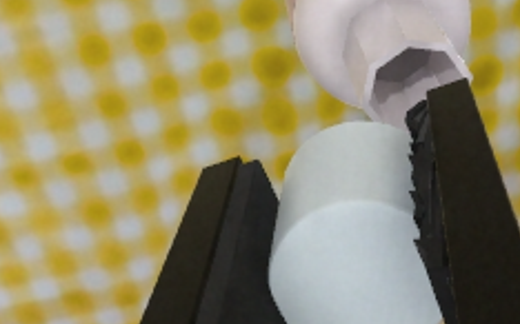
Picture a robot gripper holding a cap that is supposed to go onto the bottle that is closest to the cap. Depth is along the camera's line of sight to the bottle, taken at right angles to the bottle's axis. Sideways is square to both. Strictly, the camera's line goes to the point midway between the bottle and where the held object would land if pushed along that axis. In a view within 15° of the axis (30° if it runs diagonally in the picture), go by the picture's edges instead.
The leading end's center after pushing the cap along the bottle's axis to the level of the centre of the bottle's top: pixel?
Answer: [342, 128]

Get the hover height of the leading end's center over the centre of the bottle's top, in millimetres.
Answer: 22.2

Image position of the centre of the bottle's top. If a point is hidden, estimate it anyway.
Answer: [417, 90]

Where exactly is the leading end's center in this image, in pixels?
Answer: [362, 193]

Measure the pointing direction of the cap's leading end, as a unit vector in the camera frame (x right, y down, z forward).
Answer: [0.03, -0.47, 0.88]

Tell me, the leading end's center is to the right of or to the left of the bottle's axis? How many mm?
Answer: 14.9 mm left

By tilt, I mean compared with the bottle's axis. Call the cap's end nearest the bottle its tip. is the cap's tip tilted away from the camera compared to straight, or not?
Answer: yes

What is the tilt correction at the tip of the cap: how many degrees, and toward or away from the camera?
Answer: 7° toward the camera

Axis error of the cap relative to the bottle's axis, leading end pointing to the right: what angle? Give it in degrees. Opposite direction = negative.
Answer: 8

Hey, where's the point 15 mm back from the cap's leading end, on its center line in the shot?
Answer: [362, 242]

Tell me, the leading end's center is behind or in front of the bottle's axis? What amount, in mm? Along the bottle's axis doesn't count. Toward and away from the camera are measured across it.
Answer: 1.5 mm behind

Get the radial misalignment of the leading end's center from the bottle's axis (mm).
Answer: 15.0
